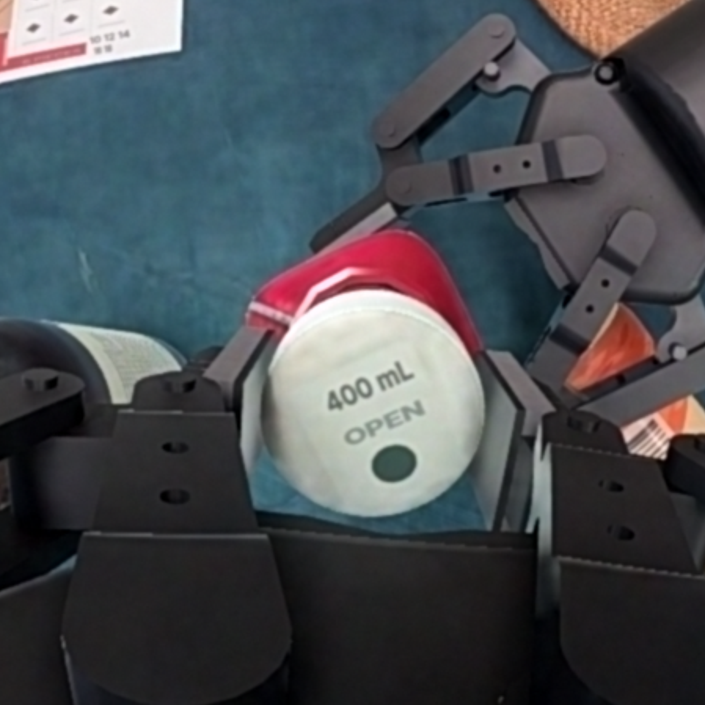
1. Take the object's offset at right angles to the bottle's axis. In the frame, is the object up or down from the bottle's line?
It's down from the line in the frame.
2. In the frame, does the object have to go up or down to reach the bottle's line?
It has to go up in the frame.
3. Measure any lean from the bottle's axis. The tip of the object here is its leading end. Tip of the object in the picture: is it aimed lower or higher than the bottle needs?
higher
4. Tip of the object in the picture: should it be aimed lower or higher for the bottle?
lower
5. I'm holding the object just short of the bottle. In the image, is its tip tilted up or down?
Up
